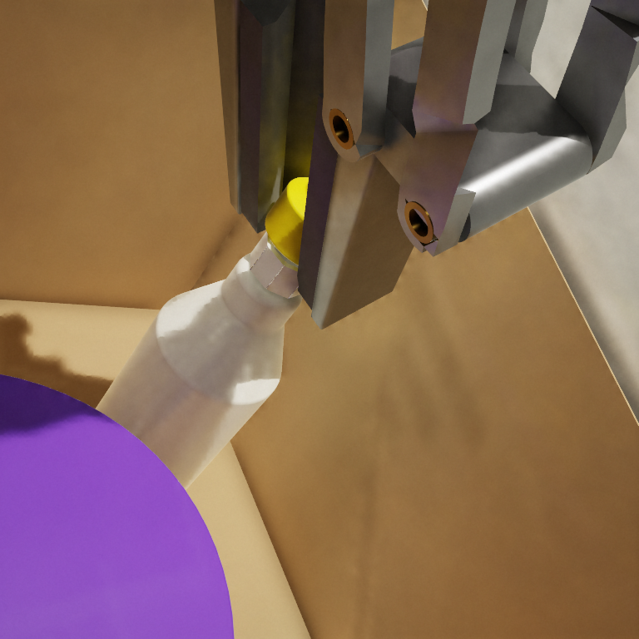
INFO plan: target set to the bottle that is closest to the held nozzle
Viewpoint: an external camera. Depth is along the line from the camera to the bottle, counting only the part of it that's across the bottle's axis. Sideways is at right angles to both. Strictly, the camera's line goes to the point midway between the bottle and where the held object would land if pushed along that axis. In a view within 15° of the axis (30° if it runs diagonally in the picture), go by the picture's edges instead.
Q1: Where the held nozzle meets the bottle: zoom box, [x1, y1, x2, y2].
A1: [220, 180, 360, 320]
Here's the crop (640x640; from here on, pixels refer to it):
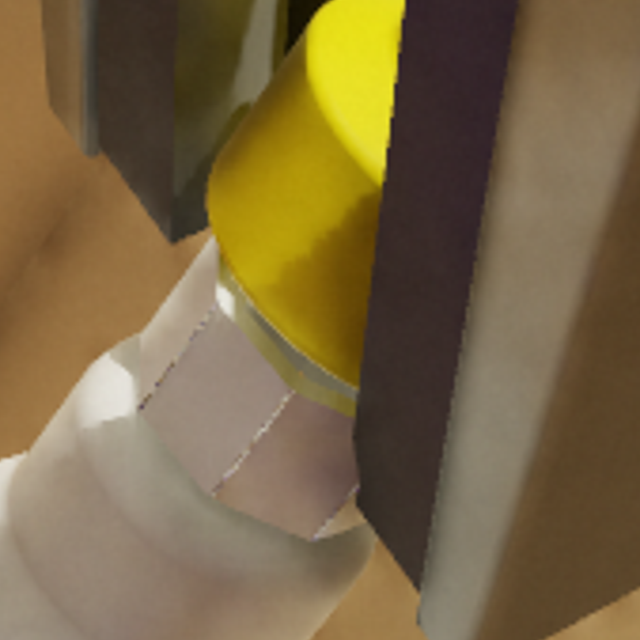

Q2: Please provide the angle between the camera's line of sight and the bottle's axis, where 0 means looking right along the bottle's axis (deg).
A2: 57

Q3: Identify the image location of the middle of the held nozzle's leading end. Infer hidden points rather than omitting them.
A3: [370, 279]

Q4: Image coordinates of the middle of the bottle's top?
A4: [342, 319]

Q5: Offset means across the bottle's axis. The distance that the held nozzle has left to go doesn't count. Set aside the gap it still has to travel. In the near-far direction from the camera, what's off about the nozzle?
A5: It's too far from the camera.

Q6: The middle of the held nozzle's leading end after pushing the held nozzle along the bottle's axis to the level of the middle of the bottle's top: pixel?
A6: [365, 286]

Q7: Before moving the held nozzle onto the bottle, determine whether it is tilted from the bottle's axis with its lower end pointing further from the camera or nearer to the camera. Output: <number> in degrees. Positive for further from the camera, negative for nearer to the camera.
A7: 0

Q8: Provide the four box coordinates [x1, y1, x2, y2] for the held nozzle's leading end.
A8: [200, 139, 533, 426]

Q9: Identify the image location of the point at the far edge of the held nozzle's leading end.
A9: [430, 201]

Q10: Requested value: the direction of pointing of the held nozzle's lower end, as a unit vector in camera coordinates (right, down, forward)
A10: [-0.53, 0.62, 0.58]

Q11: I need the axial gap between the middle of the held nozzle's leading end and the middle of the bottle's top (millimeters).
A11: 0
